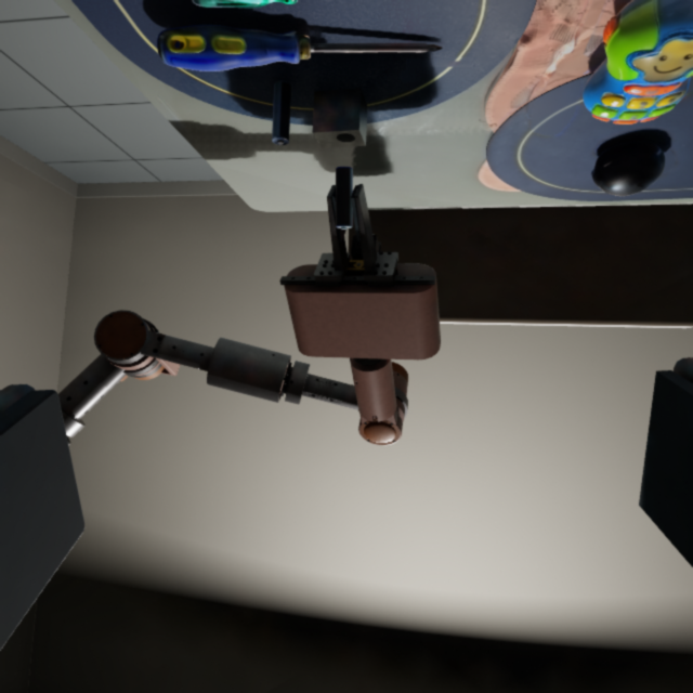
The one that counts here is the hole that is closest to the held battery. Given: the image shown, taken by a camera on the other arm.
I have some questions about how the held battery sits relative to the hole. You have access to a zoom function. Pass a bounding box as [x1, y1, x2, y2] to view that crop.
[290, 70, 420, 200]
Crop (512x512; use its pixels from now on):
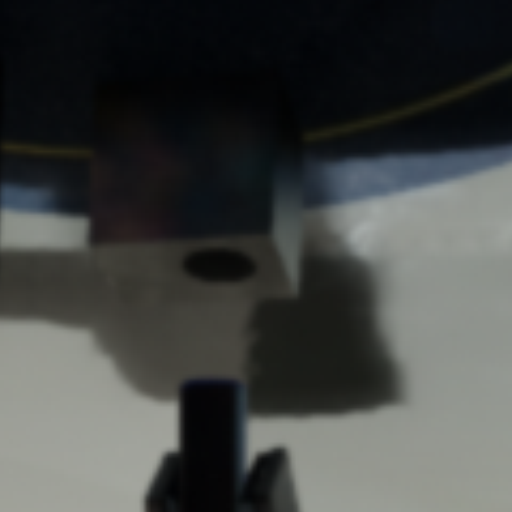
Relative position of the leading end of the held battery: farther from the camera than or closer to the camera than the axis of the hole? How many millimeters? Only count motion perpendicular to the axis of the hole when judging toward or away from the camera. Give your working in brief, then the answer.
Leading end at (212, 383), hole at (219, 266)
Gap along the axis ≈ 27.2 mm
Pushed straight in, it lands at (218, 260)
Its miss has a component of 5.4 px closer to the camera
Scale that way ≈ 2.18 px/mm
Offset = 5.4 / 2.18 = 2.5 mm
Answer: Closer, 2.5 mm
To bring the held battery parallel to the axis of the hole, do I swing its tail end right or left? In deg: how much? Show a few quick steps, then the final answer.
Leading end at (212, 383)
20 mm back along its center line: (212, 480)
If it were straight, that would be at (208, 474)
The difference has a component of 4.4 px right
At about 4.74 px/mm, that's 4.4 / 4.74 = 0.9 mm
Its tail end leans asin(0.9 / 20) = 3° that way, so its leading end points left
Answer: Left, 3°
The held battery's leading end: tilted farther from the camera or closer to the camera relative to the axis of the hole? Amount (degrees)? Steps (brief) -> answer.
If it were straight, the held battery would be seen about 67° from end-on
It's seen about 78° from end-on
Its tail end leans 78 - 67 = 11° farther from the camera, so its leading end points closer to the camera
Answer: Closer, 11°
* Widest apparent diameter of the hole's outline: 74 px
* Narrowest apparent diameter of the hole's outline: 34 px
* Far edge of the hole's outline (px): (218, 283)
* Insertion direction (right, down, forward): [0.04, -0.99, 0.11]
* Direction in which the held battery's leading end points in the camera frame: [0.00, -1.00, -0.10]
